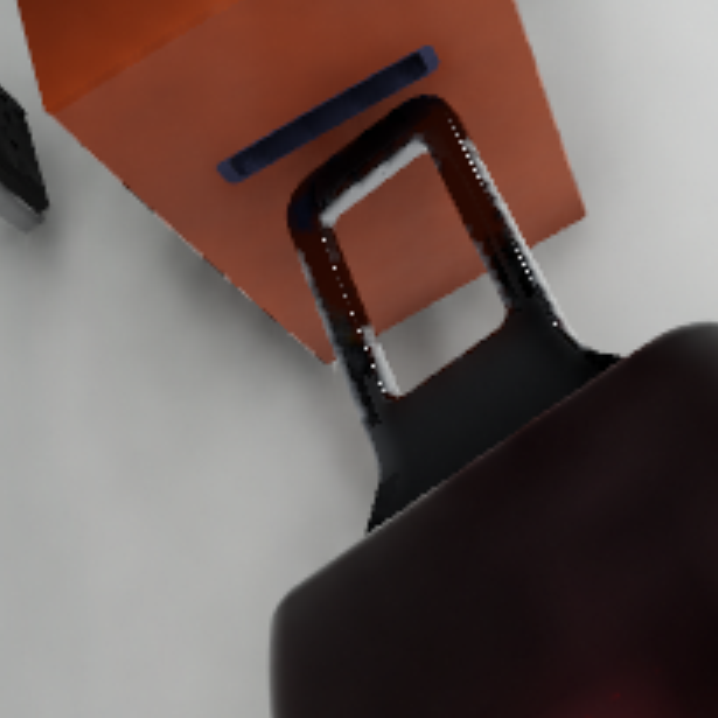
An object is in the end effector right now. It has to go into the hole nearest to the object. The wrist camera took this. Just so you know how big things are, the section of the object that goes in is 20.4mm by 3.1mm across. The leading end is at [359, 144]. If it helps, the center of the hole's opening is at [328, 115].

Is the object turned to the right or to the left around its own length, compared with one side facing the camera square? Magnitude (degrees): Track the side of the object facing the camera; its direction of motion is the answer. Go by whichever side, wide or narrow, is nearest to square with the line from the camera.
left, 19°
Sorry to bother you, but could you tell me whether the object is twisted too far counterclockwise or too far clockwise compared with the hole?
Counterclockwise
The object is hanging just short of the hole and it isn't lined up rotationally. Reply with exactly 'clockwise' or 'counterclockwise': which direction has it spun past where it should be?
counterclockwise
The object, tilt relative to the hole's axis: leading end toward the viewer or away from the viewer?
away
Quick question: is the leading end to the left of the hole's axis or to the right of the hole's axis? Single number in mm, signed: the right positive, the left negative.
+2
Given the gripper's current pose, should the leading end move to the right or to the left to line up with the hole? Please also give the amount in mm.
left, 2 mm
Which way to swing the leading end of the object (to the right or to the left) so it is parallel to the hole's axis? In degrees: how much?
left, 2°
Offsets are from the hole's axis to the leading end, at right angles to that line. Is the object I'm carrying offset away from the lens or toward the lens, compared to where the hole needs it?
It's offset away from the lens.
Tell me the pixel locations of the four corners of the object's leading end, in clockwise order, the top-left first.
[282, 191], [424, 82], [439, 97], [299, 203]
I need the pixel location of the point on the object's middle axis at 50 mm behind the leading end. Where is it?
[564, 581]
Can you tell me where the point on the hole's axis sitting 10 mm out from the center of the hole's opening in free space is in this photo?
[366, 193]
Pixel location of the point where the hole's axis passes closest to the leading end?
[334, 128]
